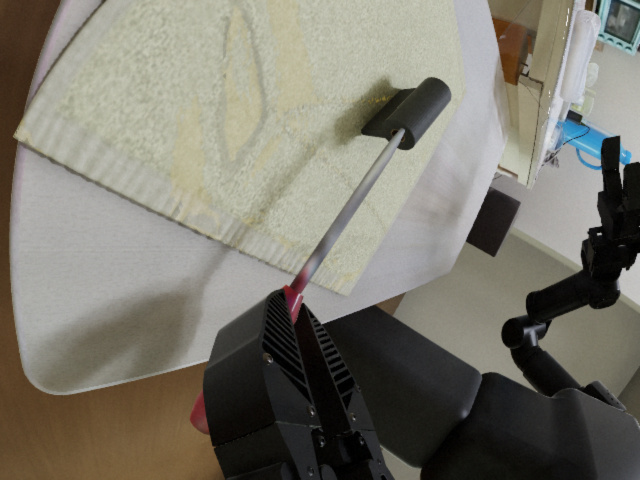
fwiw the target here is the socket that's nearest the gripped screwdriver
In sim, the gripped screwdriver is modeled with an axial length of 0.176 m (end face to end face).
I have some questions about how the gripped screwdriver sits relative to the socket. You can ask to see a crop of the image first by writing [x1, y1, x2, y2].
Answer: [340, 60, 440, 160]
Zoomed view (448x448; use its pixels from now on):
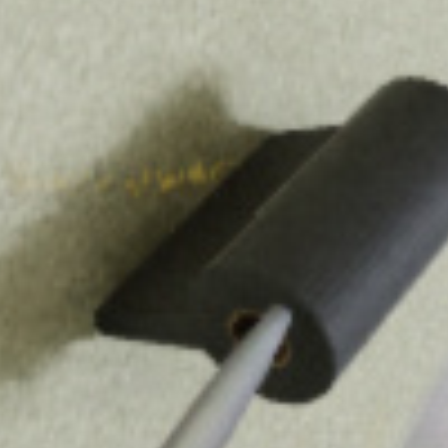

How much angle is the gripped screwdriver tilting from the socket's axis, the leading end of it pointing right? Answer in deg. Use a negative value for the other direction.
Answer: -5.5

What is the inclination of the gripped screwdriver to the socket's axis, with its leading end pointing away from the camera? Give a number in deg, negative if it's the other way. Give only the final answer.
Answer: -4.7

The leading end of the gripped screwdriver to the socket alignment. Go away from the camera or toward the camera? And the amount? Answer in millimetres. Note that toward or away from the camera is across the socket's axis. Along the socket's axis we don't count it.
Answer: Away, 9.9 mm

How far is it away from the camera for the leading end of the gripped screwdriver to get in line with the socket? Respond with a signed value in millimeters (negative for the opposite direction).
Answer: +9.9
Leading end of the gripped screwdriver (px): [282, 312]
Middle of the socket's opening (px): [258, 338]
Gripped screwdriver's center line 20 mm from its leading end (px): [199, 434]
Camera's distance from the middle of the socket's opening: 18.0 cm
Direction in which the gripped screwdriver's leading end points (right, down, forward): [0.56, -0.81, 0.17]
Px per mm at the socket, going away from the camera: 4.9
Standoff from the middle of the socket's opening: 2.4 mm
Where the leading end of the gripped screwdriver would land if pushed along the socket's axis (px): [293, 300]
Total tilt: 7.2 degrees
